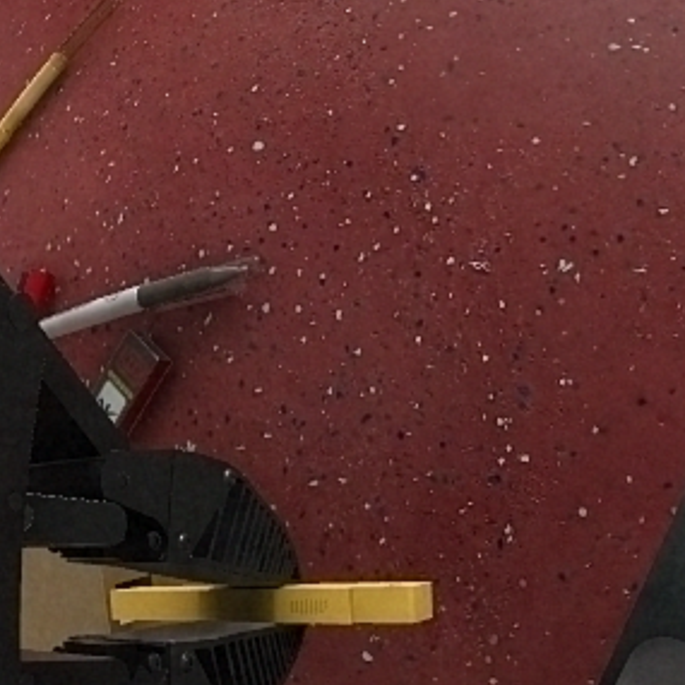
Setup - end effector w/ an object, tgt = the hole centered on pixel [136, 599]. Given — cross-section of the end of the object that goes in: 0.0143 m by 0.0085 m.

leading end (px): x=126, y=602
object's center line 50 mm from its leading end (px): x=246, y=602
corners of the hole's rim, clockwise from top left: x=114, y=584, x=151, y=574, x=156, y=612, x=120, y=624
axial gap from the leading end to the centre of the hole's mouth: 7.5 mm
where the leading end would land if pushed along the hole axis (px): x=110, y=603
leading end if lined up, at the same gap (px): x=152, y=598
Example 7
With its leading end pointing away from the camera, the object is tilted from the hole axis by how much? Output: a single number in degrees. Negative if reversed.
+6
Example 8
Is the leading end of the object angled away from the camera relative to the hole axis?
yes
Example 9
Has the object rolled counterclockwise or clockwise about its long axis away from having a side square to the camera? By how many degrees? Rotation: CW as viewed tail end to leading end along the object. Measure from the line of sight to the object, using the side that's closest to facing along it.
counterclockwise, 6°
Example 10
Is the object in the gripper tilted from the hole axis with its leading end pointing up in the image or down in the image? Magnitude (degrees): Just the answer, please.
up, 1°
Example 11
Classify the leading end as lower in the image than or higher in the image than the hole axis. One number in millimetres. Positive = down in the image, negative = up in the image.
+1.1
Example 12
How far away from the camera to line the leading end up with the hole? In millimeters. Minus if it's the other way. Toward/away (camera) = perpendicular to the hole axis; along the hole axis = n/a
+12.8
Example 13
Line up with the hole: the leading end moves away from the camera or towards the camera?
away
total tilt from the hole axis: 6°
